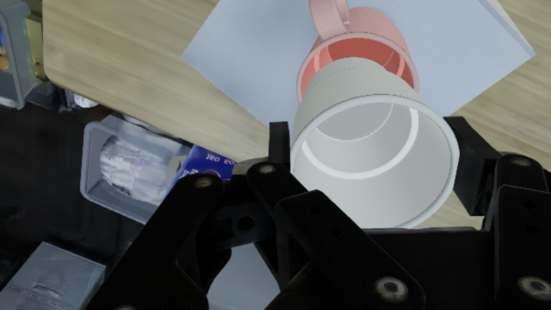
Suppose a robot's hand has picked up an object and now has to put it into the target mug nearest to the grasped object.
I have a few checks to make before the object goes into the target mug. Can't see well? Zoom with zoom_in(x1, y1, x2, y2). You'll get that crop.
zoom_in(250, 0, 530, 280)
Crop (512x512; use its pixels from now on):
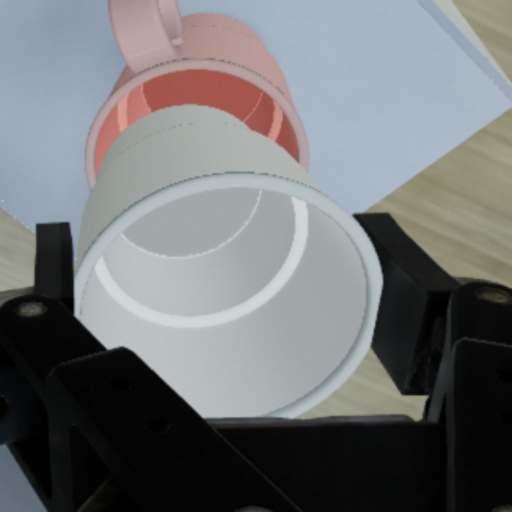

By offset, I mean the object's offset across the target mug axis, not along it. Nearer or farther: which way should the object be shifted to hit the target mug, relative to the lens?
Nearer

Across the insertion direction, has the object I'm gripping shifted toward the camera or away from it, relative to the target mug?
It has shifted away from the camera.

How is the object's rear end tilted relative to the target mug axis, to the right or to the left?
right

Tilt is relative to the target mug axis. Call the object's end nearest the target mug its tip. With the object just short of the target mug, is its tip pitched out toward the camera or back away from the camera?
Back away from the camera

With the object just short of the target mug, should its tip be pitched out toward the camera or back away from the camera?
Out toward the camera
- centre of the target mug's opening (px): (192, 168)
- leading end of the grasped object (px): (181, 186)
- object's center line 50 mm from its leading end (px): (210, 279)
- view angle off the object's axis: 25°
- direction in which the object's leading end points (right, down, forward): [0.03, -0.52, 0.86]
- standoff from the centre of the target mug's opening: 9.2 mm
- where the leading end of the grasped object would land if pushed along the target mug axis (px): (183, 170)
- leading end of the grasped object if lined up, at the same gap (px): (191, 184)
